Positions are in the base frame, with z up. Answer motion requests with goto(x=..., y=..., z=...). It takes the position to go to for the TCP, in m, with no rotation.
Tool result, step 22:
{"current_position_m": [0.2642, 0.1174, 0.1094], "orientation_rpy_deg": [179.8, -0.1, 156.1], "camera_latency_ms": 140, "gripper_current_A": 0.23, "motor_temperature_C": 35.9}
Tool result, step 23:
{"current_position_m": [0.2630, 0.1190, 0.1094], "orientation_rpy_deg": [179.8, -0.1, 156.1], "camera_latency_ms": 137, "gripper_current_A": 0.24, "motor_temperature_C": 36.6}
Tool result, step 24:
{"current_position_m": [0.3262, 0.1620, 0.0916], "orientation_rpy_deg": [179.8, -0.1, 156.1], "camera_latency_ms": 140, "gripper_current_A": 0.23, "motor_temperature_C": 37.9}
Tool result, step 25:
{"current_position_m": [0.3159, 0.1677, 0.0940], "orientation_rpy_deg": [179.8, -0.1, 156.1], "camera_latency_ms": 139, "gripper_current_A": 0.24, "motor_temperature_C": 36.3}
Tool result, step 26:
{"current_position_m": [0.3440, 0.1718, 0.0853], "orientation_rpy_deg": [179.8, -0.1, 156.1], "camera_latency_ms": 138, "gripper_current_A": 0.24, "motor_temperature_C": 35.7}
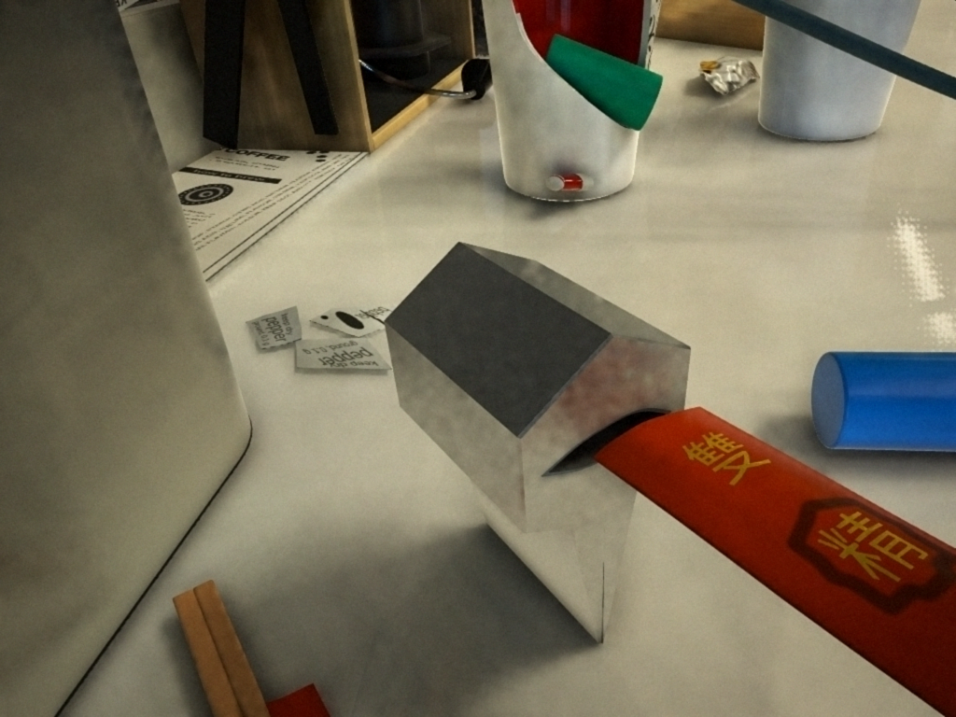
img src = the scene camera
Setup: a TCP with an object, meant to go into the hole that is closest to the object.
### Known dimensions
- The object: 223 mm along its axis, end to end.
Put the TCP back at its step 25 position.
goto(x=0.3159, y=0.1677, z=0.0940)

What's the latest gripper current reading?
0.24 A

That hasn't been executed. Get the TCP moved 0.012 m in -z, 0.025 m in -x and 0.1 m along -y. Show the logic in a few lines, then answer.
Now at [0.3440, 0.1718, 0.0853]
Move by [-0.0250, -0.1000, -0.0120]
x: 0.3440 - 0.0250 = 0.3190
y: 0.1718 - 0.1000 = 0.0718
z: 0.0853 - 0.0120 = 0.0733
Final answer: goto(x=0.3190, y=0.0718, z=0.0733)
